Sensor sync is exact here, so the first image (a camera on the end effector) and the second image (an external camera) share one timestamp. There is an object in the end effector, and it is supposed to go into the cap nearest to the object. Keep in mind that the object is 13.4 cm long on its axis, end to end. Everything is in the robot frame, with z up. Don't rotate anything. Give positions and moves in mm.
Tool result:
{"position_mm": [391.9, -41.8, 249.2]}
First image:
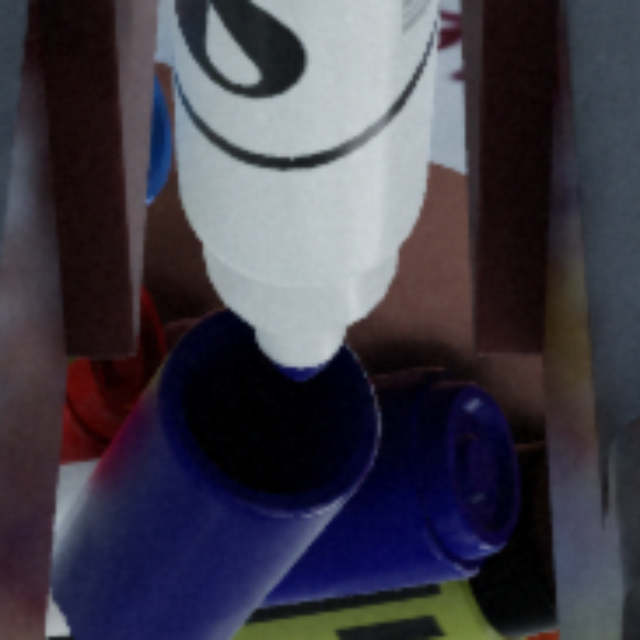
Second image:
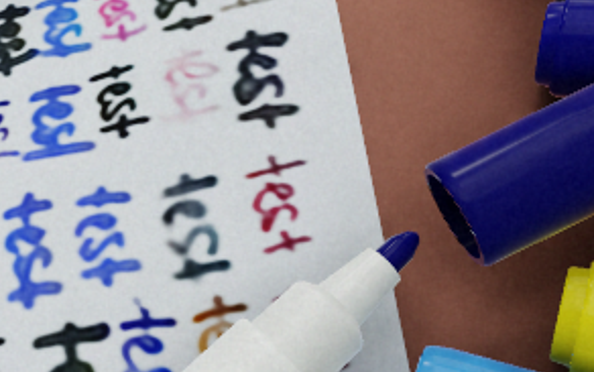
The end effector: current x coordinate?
391.9
